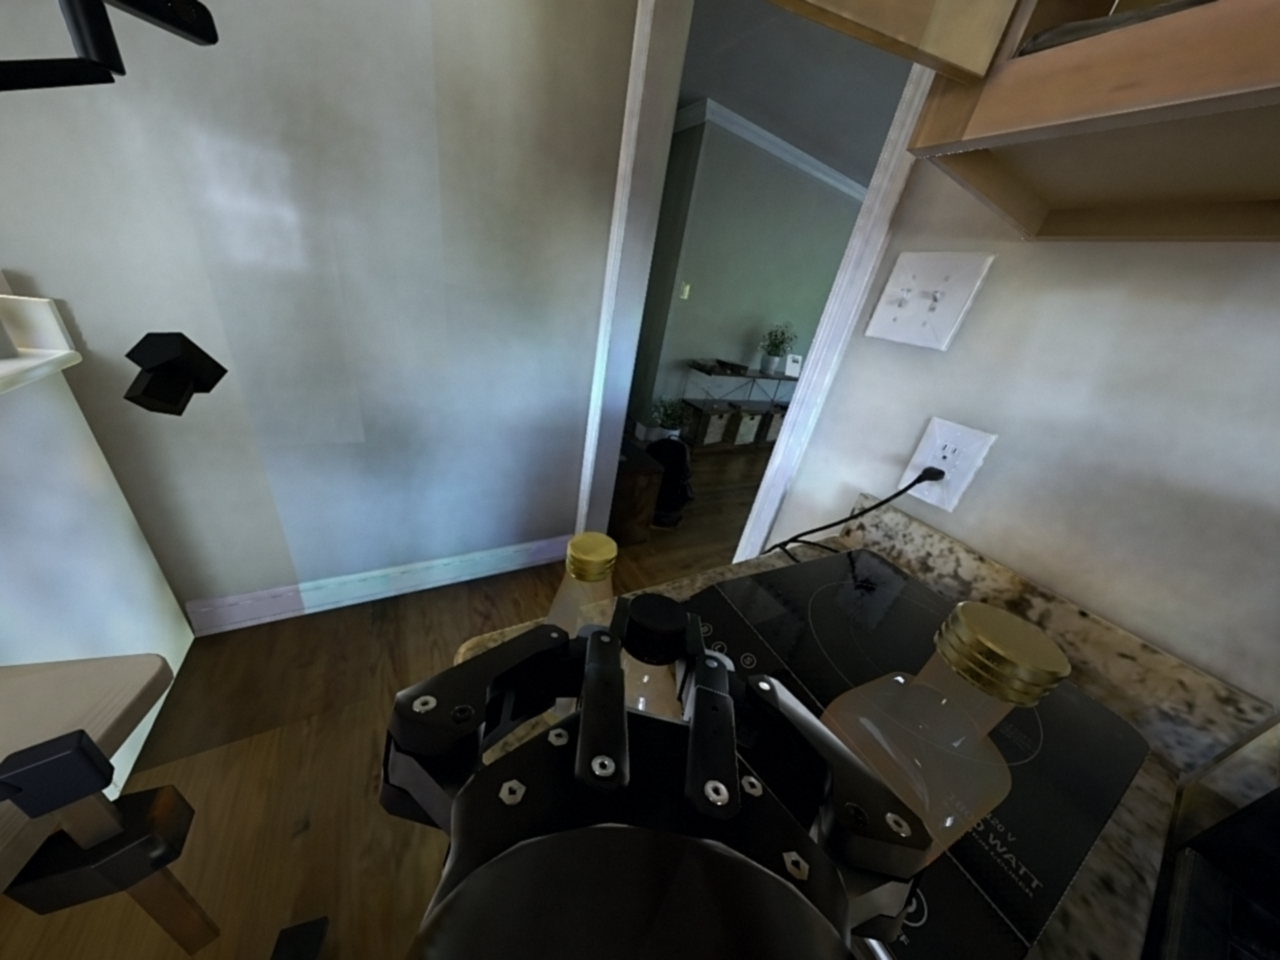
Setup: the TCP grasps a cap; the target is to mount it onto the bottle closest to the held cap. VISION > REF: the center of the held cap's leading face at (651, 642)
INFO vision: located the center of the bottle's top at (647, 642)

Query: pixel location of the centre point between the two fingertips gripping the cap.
(653, 623)
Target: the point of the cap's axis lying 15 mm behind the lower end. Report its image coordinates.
(657, 615)
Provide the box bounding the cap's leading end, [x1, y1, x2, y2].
[620, 622, 681, 666]
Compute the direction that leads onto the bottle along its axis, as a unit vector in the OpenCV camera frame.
[-0.18, 0.88, 0.44]
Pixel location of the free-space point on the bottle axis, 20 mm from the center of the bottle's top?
(655, 613)
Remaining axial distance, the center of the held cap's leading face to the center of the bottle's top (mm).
5 mm
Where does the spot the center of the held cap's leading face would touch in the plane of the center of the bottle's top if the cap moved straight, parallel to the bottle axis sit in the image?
(649, 649)
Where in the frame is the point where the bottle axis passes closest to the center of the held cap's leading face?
(649, 636)
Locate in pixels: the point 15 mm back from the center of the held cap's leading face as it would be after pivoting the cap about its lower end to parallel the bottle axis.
(657, 620)
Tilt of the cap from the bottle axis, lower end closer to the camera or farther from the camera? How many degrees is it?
closer, 12 degrees
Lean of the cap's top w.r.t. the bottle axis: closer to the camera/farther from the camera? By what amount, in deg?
farther, 12 degrees
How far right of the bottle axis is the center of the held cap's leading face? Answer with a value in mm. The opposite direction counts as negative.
+2
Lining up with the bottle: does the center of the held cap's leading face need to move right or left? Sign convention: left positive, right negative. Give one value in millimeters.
+2
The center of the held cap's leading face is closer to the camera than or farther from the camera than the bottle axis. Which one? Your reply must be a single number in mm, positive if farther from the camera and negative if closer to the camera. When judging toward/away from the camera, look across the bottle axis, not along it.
-3
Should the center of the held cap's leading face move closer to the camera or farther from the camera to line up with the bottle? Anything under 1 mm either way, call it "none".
farther
